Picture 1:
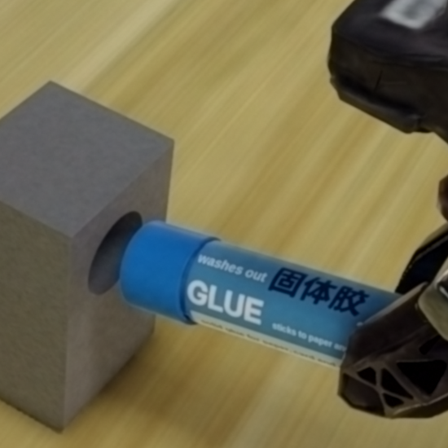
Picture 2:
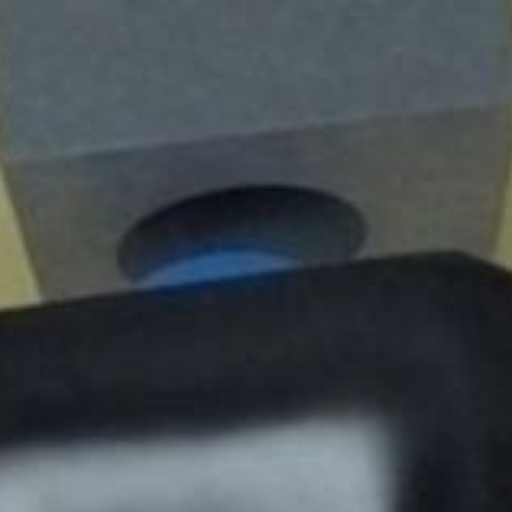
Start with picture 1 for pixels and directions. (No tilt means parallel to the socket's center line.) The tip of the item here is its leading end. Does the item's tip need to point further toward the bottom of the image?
No

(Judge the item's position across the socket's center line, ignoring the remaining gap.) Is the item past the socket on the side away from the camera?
No

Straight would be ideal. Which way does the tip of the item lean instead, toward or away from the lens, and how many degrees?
Away from the lens, 12°

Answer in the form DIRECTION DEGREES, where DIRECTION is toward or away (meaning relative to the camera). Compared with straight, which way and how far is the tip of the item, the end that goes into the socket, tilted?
away 12

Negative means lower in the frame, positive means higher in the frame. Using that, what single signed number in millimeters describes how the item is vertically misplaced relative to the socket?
+2 mm

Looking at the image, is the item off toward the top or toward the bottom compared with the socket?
It's off toward the top of the image.

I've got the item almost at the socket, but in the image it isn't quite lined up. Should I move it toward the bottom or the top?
bottom
